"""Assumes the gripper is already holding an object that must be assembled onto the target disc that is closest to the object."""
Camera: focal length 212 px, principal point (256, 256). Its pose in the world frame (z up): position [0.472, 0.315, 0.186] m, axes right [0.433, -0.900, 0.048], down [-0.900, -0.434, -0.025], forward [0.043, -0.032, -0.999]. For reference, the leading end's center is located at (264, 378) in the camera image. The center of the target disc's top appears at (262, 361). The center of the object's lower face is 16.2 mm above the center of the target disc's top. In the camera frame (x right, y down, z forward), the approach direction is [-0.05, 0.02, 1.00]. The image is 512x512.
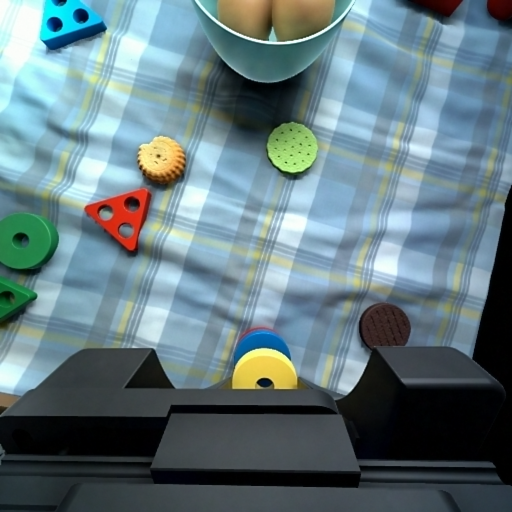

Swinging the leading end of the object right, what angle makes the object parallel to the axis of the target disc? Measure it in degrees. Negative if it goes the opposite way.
-6
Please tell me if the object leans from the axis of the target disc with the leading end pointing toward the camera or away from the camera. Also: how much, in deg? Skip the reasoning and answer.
Toward, 5 degrees
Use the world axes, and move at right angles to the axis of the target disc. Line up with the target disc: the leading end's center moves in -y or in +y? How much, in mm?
+y, 2.0 mm
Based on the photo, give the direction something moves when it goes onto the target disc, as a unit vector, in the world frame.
[0.00, 0.00, -1.00]
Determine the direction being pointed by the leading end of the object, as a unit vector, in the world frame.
[0.13, -0.03, -0.99]
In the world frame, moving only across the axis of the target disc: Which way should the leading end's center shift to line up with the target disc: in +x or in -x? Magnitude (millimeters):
+x, 3.9 mm
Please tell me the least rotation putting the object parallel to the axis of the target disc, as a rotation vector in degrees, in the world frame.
[2, 7, 0]
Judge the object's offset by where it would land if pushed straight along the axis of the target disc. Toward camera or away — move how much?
4.4 mm toward the camera.
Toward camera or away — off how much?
4.4 mm away from the camera.
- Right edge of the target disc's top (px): (291, 356)
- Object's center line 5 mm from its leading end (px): (264, 383)
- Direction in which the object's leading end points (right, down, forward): [0.03, -0.08, 1.00]
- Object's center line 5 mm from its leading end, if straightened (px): (265, 382)
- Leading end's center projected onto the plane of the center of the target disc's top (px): (262, 367)
